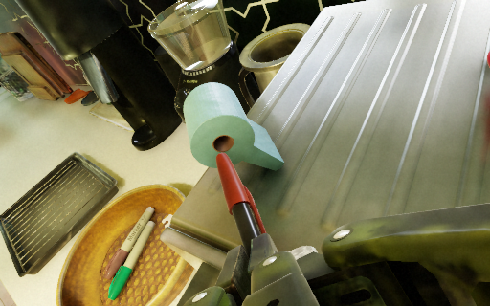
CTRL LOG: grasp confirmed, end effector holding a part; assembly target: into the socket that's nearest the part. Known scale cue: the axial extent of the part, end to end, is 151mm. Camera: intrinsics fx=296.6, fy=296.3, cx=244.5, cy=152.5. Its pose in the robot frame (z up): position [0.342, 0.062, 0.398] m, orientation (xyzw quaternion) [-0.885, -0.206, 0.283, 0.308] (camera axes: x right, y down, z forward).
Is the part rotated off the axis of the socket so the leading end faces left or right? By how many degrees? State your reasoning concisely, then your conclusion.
Leading end at (221, 156)
50 mm back along its center line: (248, 232)
If it were straight, that would be at (243, 228)
The difference has a component of 3.7 px right
At about 2.33 px/mm, that's 3.7 / 2.33 = 1.6 mm
Its back end leans asin(1.6 / 50) = 2° that way, so its leading end points left
Answer: 2° left

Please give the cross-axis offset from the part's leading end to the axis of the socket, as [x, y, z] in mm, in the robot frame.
[1.9, 2.3, -2.2]

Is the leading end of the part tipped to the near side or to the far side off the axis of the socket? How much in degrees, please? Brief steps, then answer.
If it were straight, the part would be seen about 40° from end-on
It's seen about 44° from end-on
Its back end leans 44 - 40 = 4° to the far side, so its leading end points to the near side
Answer: 4° to the near side

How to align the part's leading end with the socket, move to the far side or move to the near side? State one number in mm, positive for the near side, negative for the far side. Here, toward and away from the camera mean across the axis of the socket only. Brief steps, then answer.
Leading end at (221, 156), socket at (223, 143)
Gap along the axis ≈ 12.8 mm
Pushed straight in, it lands at (217, 143)
Its miss has a component of 2.2 px to the near side
Scale that way ≈ 1.35 px/mm
Offset = 2.2 / 1.35 = 1.6 mm
Answer: -1.6

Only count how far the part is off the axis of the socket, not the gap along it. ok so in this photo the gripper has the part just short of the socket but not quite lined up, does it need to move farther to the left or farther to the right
farther to the right

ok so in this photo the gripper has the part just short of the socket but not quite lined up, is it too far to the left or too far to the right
too far to the left

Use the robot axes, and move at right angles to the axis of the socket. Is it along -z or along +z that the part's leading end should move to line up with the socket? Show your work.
Move right ≈ 3.4 mm, along [0.61, 0.76, -0.19]
Move to the far side ≈ 1.6 mm, along [-0.12, -0.15, -0.98]
z: 3.4 × -0.19 + 1.6 × -0.98 = -2.2 mm
Answer: -z

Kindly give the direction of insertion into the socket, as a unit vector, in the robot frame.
[-0.78, 0.63, 0.00]
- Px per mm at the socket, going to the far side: 1.3
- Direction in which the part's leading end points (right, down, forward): [-0.29, -0.65, 0.70]
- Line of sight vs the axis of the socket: 38°
